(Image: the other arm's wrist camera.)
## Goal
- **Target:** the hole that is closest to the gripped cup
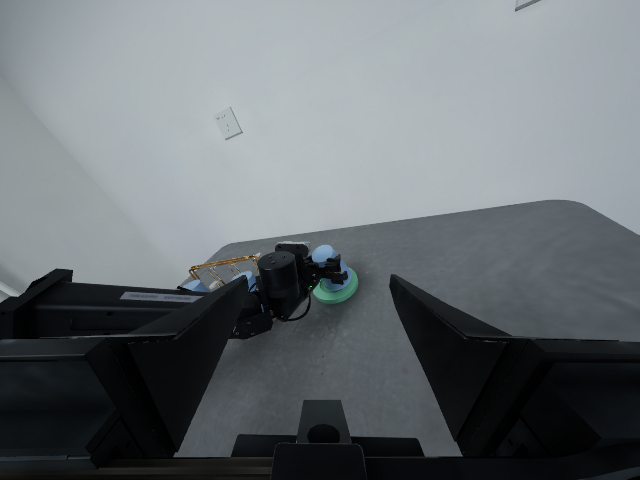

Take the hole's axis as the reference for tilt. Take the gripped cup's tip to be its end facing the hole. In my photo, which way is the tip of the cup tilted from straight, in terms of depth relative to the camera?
Away from the camera
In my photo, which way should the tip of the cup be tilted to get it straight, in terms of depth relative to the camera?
Toward the camera
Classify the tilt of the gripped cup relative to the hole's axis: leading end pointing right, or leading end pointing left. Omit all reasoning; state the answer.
Right
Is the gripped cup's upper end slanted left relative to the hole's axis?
Yes
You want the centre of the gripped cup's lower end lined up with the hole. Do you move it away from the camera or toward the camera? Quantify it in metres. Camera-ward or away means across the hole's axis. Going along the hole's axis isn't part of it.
Unclear from this view: somewhere between 0.0030 m away and 0.0210 m away. I'd look again from closer, or from another side.
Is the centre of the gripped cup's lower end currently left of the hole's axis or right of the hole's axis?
Right
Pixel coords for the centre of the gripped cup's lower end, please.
(336, 277)
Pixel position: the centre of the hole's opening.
(333, 281)
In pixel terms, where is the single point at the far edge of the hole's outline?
(330, 272)
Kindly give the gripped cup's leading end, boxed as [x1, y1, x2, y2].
[323, 265, 351, 290]
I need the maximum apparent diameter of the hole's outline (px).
30 px
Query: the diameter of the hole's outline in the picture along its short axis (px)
20 px
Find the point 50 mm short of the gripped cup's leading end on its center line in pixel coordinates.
(330, 266)
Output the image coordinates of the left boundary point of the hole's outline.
(319, 286)
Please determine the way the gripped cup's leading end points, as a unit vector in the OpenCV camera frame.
[0.39, 0.68, 0.62]
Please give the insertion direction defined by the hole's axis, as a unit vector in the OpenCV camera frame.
[0.31, 0.82, 0.48]
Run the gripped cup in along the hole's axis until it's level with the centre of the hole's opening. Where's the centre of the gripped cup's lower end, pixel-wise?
(338, 281)
